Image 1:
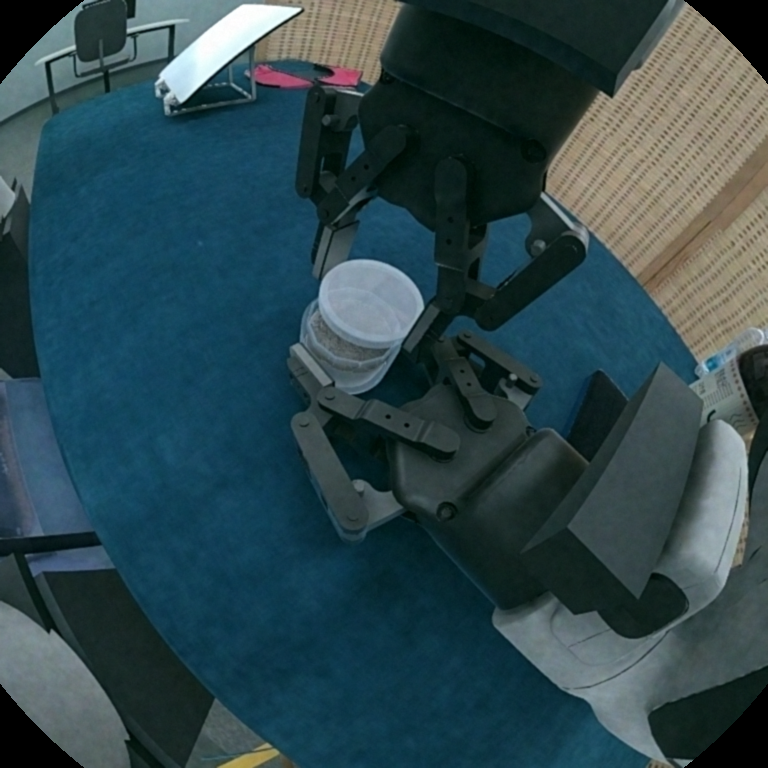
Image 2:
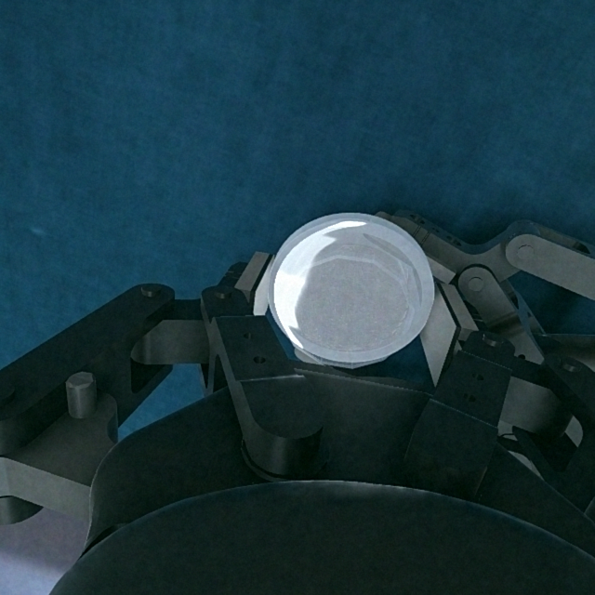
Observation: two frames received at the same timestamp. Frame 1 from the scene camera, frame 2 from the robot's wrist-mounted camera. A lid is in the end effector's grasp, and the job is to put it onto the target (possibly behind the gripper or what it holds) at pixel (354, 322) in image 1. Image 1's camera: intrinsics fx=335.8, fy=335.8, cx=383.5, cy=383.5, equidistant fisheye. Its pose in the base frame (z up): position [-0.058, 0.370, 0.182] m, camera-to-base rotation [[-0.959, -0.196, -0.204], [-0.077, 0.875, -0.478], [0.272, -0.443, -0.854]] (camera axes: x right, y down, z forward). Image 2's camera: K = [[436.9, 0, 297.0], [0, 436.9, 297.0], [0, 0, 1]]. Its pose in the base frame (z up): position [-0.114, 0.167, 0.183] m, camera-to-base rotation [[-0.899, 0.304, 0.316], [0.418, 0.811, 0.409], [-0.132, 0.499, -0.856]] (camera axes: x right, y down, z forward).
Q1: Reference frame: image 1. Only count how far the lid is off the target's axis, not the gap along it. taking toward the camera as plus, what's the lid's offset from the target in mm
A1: -13.8 mm

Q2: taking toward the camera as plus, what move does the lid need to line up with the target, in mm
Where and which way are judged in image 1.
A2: +13.8 mm

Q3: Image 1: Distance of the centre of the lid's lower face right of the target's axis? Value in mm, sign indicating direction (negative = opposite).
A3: 4.8

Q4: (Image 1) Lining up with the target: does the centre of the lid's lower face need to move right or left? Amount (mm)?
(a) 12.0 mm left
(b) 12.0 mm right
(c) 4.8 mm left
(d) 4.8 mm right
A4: c

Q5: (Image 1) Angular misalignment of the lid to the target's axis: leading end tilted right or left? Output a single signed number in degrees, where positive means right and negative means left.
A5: 0
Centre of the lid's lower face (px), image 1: (370, 304)
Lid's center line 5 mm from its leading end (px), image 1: (372, 298)
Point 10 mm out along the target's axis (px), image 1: (358, 311)
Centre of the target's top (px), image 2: (345, 316)
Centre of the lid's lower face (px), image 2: (349, 288)
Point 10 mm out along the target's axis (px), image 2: (344, 330)
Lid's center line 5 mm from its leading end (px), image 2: (348, 295)
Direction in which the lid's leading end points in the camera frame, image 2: [0.13, -0.52, 0.84]
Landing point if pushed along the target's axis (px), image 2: (349, 284)
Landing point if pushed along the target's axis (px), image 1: (369, 308)
